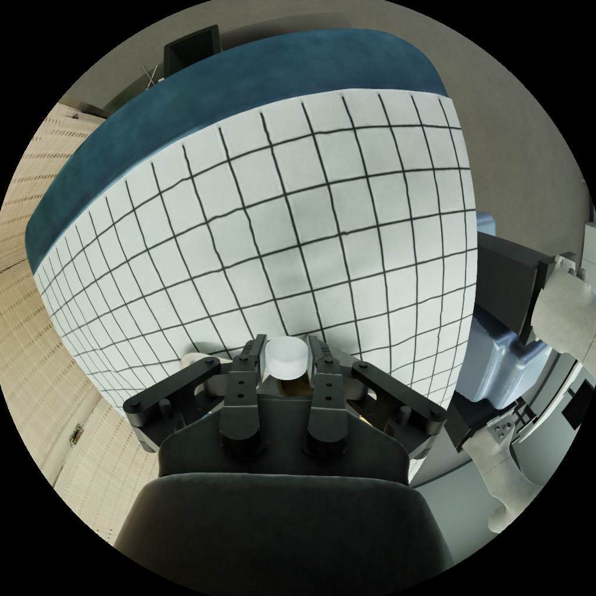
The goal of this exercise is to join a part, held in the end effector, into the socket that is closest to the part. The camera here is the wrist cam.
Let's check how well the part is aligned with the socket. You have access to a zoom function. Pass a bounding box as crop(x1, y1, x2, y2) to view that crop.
crop(190, 300, 340, 450)
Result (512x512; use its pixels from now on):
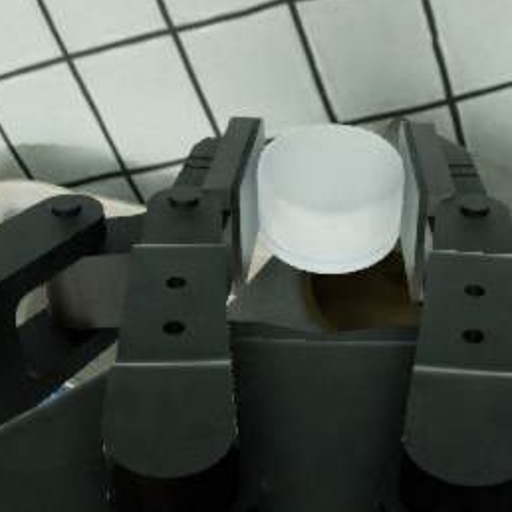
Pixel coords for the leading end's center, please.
[329, 223]
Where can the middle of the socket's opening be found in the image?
[380, 294]
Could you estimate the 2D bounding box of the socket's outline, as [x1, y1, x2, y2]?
[311, 244, 447, 351]
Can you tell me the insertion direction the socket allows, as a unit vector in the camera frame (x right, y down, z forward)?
[-0.30, 0.87, 0.39]
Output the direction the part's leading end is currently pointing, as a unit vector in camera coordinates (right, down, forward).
[-0.05, 0.91, 0.42]
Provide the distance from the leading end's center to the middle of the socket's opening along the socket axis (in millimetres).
15.0
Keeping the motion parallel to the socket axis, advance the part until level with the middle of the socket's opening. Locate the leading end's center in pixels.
[311, 268]
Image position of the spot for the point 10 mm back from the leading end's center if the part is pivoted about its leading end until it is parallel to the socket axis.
[342, 189]
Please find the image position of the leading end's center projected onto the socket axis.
[402, 251]
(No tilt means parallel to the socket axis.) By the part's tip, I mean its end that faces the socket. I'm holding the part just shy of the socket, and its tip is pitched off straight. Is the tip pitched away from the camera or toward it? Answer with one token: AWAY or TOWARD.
AWAY
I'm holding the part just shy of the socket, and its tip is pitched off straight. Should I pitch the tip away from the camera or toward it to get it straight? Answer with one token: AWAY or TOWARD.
TOWARD
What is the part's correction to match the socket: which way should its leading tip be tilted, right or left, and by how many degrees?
Left, 14 degrees
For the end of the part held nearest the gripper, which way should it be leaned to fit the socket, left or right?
right
